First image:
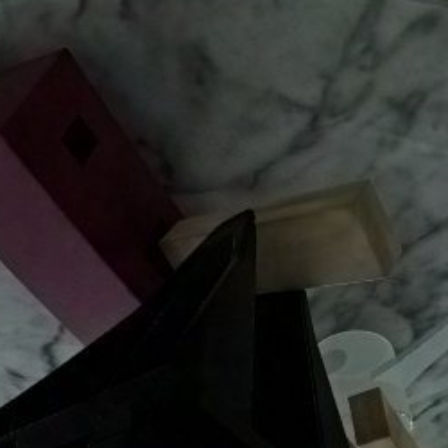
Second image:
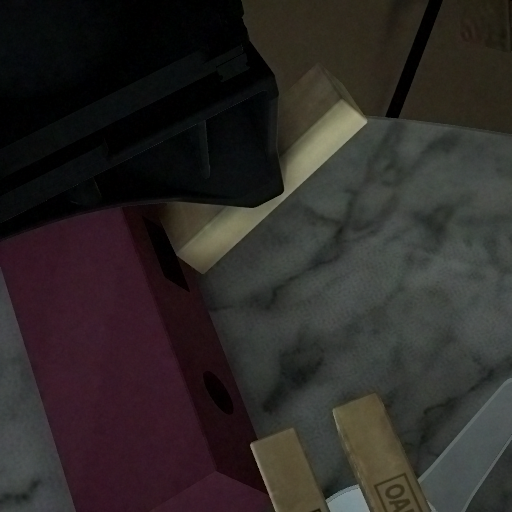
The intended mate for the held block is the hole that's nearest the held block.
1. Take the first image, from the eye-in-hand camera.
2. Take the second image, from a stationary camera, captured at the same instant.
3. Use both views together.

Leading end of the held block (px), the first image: [185, 260]
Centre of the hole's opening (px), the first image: [172, 260]
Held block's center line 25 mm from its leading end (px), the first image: [240, 251]
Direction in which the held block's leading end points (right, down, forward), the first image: [-0.79, 0.18, 0.58]
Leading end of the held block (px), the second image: [179, 244]
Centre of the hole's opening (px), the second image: [165, 253]
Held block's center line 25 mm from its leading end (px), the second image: [232, 194]
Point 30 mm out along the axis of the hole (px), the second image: [237, 206]
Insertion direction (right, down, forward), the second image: [-0.81, 0.52, 0.28]
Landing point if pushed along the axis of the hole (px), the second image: [165, 253]
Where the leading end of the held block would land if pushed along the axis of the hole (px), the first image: [172, 261]

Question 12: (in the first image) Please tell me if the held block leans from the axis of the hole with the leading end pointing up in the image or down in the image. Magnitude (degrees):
4° down

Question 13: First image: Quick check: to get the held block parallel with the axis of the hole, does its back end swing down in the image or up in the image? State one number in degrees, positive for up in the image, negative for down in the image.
-4

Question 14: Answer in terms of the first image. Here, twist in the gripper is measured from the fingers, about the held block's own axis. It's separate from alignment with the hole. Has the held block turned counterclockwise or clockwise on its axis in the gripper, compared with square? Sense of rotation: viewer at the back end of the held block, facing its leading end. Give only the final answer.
Clockwise

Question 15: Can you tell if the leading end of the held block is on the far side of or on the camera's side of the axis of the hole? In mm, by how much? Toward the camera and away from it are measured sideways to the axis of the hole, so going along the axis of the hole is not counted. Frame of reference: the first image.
0 mm

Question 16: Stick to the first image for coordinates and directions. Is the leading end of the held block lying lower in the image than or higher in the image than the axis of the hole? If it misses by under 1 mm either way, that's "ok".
ok

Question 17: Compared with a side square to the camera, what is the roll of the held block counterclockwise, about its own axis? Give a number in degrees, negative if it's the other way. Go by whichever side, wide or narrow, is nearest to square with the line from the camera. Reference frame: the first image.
30

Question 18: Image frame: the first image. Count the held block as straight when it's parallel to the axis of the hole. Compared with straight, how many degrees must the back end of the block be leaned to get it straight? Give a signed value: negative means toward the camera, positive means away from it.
+9°

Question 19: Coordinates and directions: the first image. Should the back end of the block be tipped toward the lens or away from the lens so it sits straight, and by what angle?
Away from the lens, 9°

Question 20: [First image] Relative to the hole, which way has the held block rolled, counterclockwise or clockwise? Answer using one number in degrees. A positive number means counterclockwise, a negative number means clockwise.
-15

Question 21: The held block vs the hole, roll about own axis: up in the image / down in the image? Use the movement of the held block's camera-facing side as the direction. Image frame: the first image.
Up

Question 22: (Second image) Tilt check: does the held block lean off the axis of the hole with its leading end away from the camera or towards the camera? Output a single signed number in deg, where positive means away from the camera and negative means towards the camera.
-3
